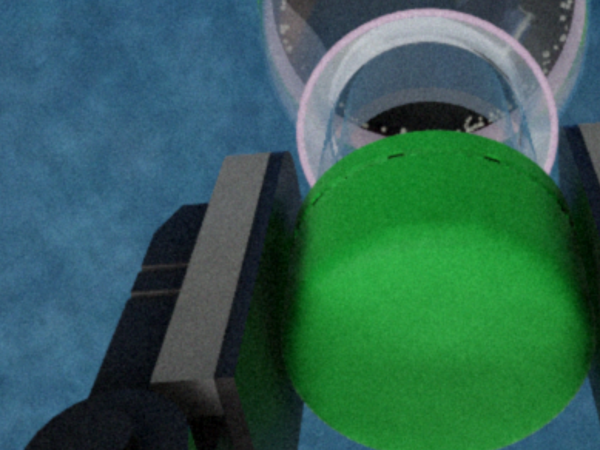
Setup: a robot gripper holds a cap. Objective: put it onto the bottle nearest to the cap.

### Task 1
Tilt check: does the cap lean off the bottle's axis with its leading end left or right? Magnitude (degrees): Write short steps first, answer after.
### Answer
Leading end at (433, 251)
10 mm back along its center line: (436, 312)
If it were straight, that would be at (435, 300)
The difference has a component of 0.8 px right
At about 10.11 px/mm, that's 0.8 / 10.11 = 0.1 mm
Its rear end leans asin(0.1 / 10) = 1° that way, so its leading end points left
Final answer: left, 1 degree
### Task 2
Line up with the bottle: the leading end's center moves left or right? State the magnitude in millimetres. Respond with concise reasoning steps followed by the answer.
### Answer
Leading end at (433, 251), bottle at (428, 194)
Gap along the axis ≈ 4.1 mm
Pushed straight on, it lands at (432, 233)
Its miss has a component of 3.4 px right
Scale that way ≈ 8.98 px/mm
Offset = 3.4 / 8.98 = 0.4 mm
Final answer: left, 0.4 mm
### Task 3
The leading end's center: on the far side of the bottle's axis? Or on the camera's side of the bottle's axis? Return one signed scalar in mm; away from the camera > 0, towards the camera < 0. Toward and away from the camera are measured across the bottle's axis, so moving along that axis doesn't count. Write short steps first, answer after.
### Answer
Leading end at (433, 251), bottle at (428, 194)
Gap along the axis ≈ 4.1 mm
Pushed straight on, it lands at (432, 233)
Its miss has a component of 39.3 px away from the camera
Scale that way ≈ 8.03 px/mm
Offset = 39.3 / 8.03 = 4.9 mm
Final answer: 4.9
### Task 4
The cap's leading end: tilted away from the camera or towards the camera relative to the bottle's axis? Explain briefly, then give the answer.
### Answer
If it were straight, the cap would be seen about 29° from end-on
It's seen about 38° from end-on
Its rear end leans 38 - 29 = 9° away from the camera, so its leading end points towards the camera
Final answer: towards
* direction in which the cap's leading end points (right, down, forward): [0.01, -0.55, 0.83]
